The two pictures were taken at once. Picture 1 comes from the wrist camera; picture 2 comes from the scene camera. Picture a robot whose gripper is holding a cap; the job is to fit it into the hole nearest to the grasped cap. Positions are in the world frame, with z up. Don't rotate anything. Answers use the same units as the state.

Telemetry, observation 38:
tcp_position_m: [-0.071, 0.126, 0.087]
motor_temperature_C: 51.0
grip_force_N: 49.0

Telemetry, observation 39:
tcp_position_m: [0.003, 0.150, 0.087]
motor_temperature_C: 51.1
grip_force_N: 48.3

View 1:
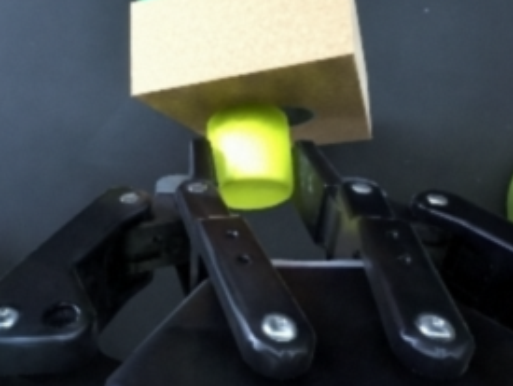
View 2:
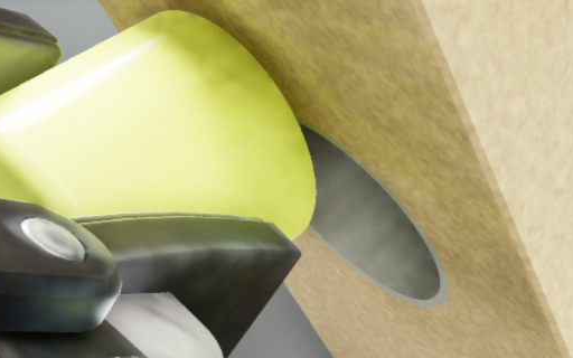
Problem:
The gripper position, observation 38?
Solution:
[-0.071, 0.126, 0.087]
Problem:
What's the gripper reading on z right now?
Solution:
0.087
